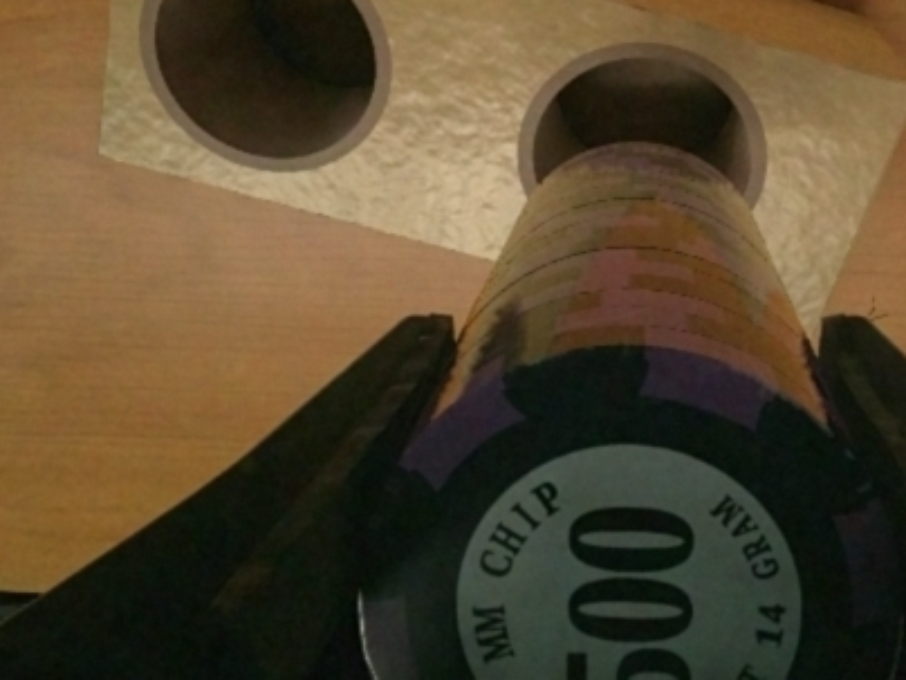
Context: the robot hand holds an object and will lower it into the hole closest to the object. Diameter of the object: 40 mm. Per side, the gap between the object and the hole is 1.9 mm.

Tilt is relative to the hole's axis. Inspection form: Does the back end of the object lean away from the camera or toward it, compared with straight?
The back end leans 13° toward the camera.

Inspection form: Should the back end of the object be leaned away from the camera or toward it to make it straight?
The back end should be leaned 13° away from the camera.
